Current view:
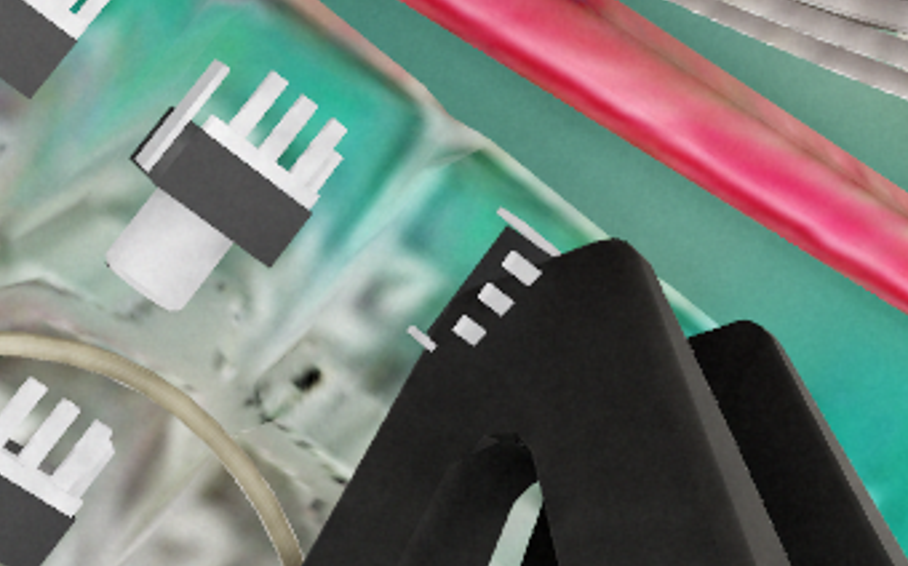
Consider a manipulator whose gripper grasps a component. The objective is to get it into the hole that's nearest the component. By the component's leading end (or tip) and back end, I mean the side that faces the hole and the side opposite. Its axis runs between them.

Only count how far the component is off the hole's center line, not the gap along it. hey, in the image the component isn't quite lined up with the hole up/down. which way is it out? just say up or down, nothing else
up
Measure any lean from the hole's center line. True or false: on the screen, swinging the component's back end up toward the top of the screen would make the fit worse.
False
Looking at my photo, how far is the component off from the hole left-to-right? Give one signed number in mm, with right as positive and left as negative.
+2.0 mm
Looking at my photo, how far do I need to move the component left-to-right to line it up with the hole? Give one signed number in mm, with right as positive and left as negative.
-2.0 mm
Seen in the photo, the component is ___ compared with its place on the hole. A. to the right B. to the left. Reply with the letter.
A
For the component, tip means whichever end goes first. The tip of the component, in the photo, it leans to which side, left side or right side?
left
